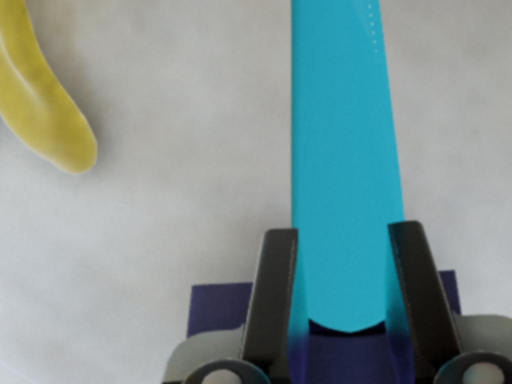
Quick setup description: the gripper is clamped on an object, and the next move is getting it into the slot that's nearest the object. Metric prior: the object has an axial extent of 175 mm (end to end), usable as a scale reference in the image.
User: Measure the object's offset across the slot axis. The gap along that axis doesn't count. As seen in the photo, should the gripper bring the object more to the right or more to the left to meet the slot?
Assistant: It should bring it more to the right.

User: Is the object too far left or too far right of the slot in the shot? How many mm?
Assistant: Left, 1 mm

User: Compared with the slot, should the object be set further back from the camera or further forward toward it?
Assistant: Further back

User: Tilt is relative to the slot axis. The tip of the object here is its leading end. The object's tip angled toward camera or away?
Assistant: toward

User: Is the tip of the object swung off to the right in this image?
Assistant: No.
